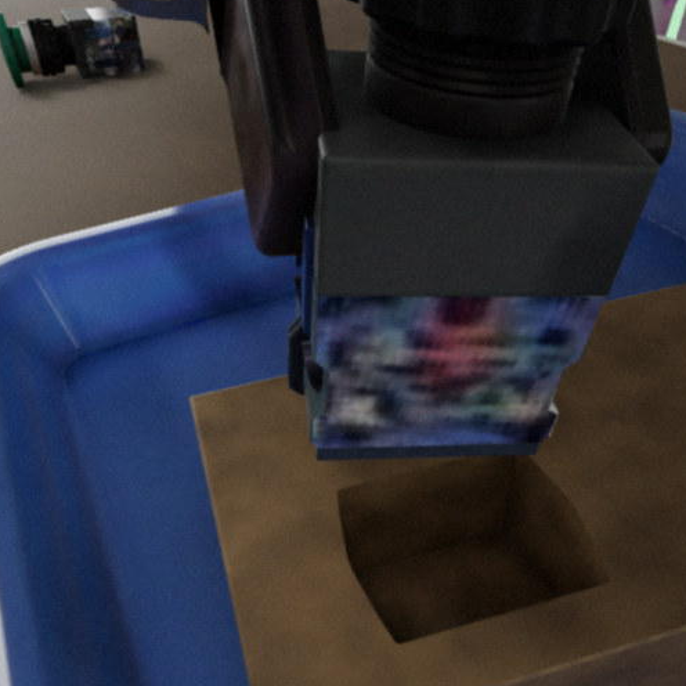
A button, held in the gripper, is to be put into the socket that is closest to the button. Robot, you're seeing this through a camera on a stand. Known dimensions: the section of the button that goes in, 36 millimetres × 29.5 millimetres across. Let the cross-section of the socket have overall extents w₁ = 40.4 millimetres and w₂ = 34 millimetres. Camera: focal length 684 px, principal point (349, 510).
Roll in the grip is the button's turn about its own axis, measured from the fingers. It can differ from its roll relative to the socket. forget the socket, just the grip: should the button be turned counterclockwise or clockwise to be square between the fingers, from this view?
counterclockwise

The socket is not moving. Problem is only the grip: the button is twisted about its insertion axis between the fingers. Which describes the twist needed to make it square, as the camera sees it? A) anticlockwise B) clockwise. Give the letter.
A

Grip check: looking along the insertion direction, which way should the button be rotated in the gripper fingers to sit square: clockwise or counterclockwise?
Counterclockwise

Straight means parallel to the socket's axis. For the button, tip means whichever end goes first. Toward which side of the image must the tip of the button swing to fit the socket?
Right

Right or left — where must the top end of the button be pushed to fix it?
It must be pushed to the left.

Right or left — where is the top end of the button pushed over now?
It is pushed over to the right.

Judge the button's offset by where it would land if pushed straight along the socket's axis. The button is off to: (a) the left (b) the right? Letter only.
a

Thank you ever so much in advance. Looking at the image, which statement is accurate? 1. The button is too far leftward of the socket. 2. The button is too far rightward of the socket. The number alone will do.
1

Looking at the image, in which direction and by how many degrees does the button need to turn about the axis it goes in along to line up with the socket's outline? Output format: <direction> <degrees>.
counterclockwise 9.8

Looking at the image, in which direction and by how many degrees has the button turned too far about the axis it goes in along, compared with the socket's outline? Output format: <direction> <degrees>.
clockwise 9.8

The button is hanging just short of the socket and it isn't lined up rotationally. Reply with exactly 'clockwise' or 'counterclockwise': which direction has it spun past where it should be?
clockwise

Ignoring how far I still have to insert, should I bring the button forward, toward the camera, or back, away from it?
I should bring it forward.

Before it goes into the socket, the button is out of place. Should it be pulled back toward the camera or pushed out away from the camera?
Pulled back
